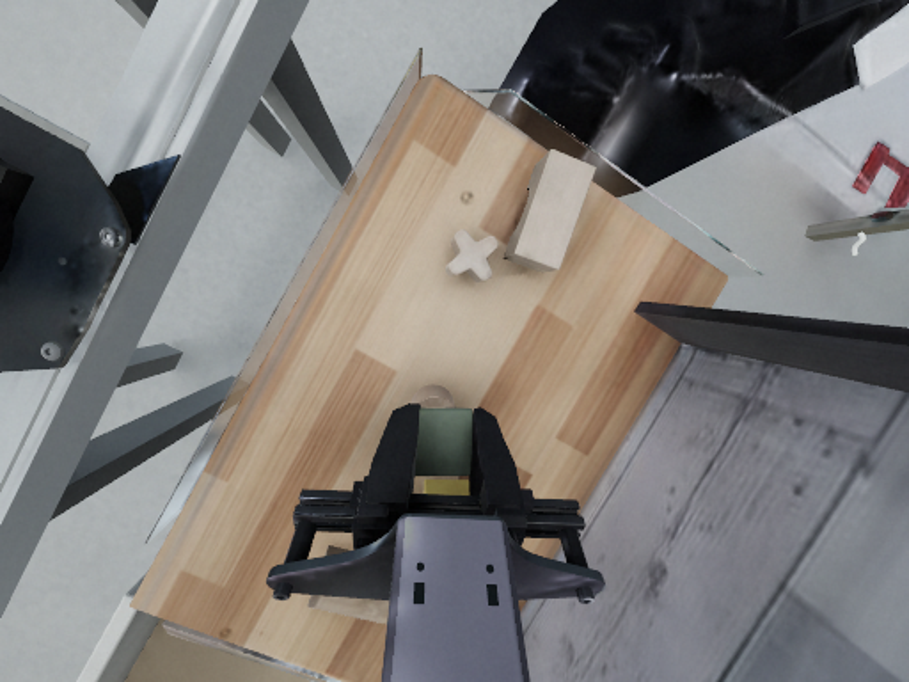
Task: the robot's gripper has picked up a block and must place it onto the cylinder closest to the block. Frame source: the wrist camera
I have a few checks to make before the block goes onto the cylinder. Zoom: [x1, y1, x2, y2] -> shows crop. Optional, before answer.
[340, 340, 520, 520]
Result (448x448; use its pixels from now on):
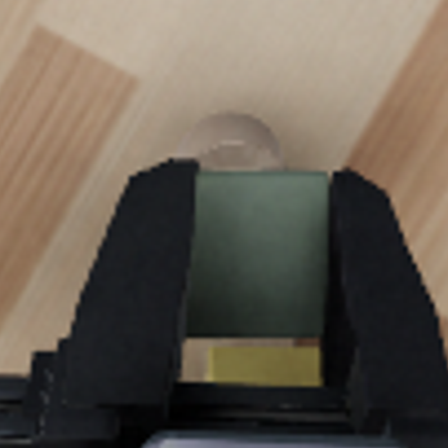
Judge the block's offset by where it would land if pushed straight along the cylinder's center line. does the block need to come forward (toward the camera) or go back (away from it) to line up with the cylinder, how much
back, 3.1 mm
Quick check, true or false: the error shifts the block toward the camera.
True
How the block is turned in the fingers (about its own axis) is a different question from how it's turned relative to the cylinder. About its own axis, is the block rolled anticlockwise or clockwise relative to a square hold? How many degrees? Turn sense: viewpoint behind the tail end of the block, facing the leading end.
anticlockwise, 2.1°
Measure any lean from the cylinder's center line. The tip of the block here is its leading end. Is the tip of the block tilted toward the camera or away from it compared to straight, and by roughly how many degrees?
Away from the camera, 16.5°
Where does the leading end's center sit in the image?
(244, 240)
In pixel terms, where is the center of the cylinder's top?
(234, 200)
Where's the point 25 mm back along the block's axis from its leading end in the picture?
(251, 254)
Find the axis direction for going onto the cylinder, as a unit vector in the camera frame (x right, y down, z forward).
[-0.10, -0.13, 0.99]
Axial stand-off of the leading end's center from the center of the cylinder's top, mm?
Can't tell exactly at this size: roughly 25 to 48 mm. A closer look would settle it.
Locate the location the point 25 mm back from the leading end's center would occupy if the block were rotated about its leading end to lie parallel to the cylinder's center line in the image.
(253, 296)
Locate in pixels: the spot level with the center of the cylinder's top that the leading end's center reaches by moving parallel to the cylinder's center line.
(235, 187)
